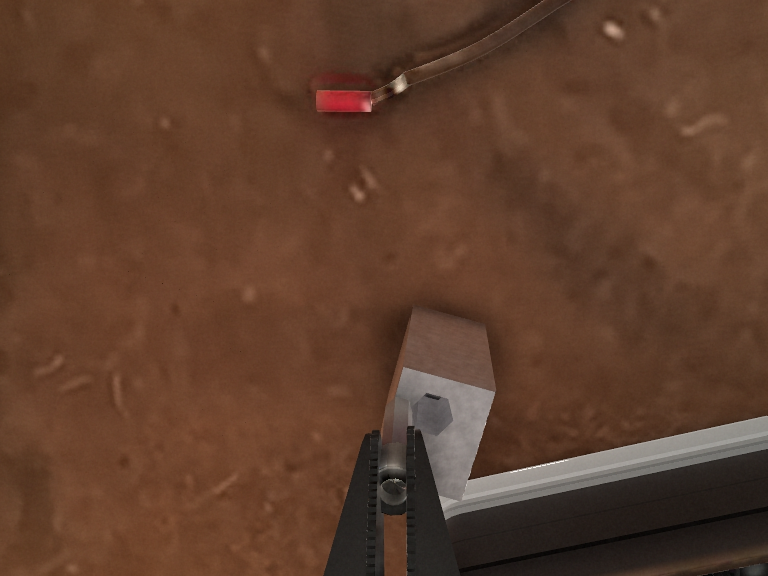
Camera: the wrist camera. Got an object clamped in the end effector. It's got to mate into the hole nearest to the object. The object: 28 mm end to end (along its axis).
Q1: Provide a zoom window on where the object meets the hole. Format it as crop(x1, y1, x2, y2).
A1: crop(280, 290, 490, 500)
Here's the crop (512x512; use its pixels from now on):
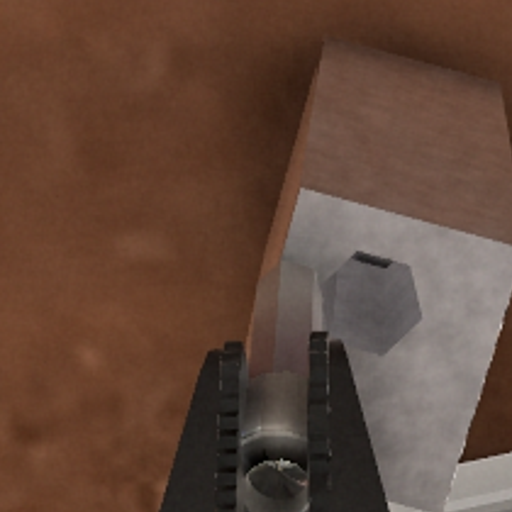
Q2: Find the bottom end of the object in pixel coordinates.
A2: (290, 290)
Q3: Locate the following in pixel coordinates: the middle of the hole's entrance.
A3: (370, 303)
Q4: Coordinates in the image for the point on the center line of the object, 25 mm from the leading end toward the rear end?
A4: (279, 464)
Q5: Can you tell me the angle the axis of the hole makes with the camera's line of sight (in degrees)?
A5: 22°
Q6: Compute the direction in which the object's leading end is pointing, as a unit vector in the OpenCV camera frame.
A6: [0.04, -0.24, 0.97]
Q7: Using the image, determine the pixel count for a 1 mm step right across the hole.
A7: 14.6
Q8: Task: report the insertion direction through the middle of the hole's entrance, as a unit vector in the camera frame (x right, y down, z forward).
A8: [0.08, -0.22, 0.97]
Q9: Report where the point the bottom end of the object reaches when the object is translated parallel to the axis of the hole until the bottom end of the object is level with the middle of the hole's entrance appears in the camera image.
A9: (291, 281)
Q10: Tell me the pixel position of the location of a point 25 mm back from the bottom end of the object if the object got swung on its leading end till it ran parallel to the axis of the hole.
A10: (263, 457)
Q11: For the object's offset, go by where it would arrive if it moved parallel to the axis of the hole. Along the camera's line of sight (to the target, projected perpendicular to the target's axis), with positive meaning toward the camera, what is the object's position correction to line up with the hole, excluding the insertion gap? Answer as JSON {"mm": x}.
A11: {"mm": -1.0}
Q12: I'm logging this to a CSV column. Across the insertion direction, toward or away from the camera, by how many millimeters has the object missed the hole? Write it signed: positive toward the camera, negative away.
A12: 1.0
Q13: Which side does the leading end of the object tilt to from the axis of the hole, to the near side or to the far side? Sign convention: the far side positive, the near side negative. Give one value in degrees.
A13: -1
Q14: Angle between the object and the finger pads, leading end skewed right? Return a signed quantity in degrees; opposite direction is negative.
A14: -1
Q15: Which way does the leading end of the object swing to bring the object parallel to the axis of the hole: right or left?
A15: right
